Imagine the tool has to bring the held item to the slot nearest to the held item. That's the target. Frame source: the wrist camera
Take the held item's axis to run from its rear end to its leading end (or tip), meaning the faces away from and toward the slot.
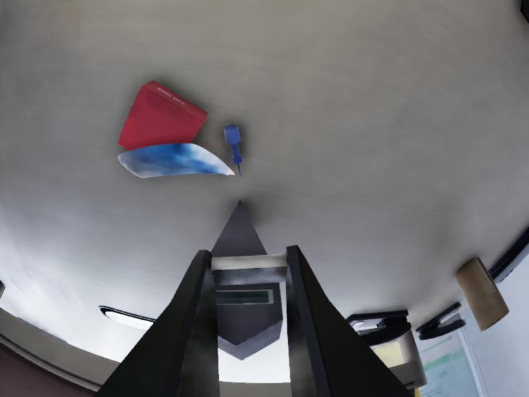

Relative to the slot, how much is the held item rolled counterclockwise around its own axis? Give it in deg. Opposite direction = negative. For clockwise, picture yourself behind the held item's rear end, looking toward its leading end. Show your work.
Across its leading end, its midline runs from [215, 279] to [288, 275]
Matched to the slot, that would run from [215, 278] to [288, 276]
So it's rolled about 2° counterclockwise
=> 2
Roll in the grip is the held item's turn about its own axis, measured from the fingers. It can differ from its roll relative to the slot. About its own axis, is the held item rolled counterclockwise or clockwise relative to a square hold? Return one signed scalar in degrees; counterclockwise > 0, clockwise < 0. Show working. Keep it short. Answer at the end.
Across its leading end, its midline runs from [215, 279] to [288, 275]
Square in the fingers, that would run from [215, 277] to [288, 276]
So it's rolled about 3° counterclockwise
=> 3
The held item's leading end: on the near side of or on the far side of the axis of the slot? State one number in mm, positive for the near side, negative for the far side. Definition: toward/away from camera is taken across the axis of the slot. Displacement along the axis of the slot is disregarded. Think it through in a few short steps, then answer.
Leading end at [251, 277], slot at [236, 297]
Gap along the axis ≈ 21.4 mm
Pushed straight in, it lands at [253, 301]
Its miss has a component of 5.7 px to the near side
Scale that way ≈ 1.77 px/mm
Offset = 5.7 / 1.77 = 3.2 mm
=> 3.2
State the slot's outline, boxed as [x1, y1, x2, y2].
[204, 290, 269, 303]
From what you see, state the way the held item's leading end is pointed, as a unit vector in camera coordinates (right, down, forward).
[-0.01, 0.79, 0.62]
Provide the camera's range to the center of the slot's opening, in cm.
12.0 cm
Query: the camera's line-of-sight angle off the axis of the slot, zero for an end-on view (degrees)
29
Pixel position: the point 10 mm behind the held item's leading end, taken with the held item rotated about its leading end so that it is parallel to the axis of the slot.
[251, 263]
